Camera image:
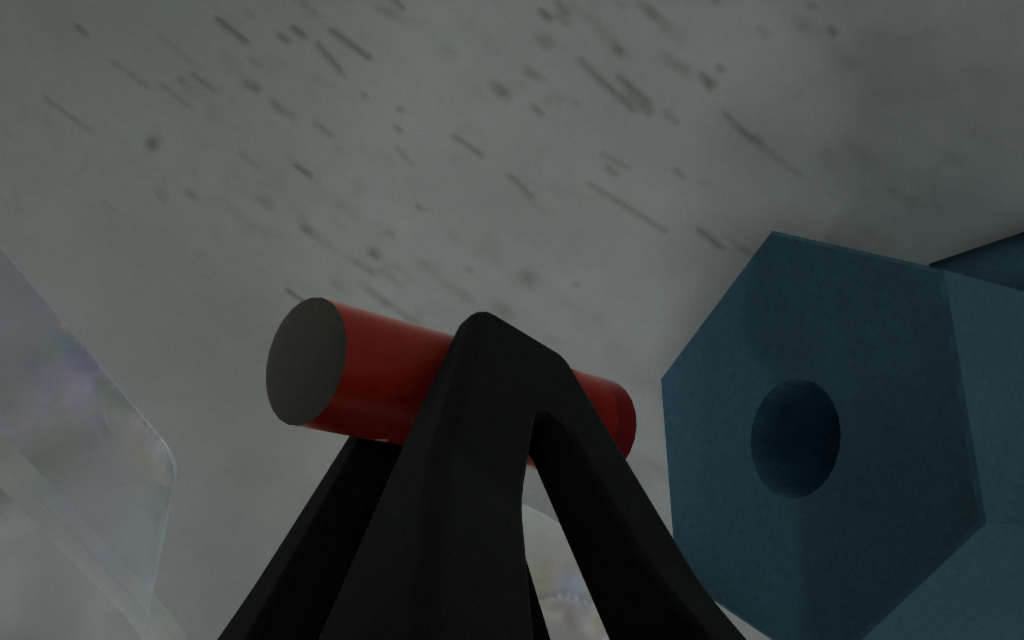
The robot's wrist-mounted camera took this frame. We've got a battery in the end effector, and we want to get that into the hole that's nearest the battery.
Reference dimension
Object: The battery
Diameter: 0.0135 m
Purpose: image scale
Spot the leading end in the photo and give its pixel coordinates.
(601, 429)
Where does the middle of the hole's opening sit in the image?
(793, 438)
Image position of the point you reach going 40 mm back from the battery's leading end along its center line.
(373, 376)
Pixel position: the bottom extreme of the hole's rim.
(786, 498)
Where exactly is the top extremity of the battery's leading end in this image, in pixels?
(609, 379)
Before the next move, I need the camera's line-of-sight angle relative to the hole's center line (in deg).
43.9 degrees
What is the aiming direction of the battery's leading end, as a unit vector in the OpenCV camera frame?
[0.68, 0.21, 0.70]
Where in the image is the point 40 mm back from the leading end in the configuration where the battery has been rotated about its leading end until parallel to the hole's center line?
(325, 394)
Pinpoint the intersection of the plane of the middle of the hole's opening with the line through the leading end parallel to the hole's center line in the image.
(767, 451)
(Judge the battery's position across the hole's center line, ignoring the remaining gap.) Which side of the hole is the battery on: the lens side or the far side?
the far side
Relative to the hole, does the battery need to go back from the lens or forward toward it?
Forward toward the lens, 5 mm.
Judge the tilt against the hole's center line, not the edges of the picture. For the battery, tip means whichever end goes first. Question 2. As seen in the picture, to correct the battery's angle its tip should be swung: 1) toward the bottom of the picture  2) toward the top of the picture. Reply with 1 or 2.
2
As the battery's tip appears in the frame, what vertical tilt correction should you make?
Tip tilted up
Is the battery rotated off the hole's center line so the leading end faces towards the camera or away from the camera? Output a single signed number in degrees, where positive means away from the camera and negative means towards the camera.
+13.8
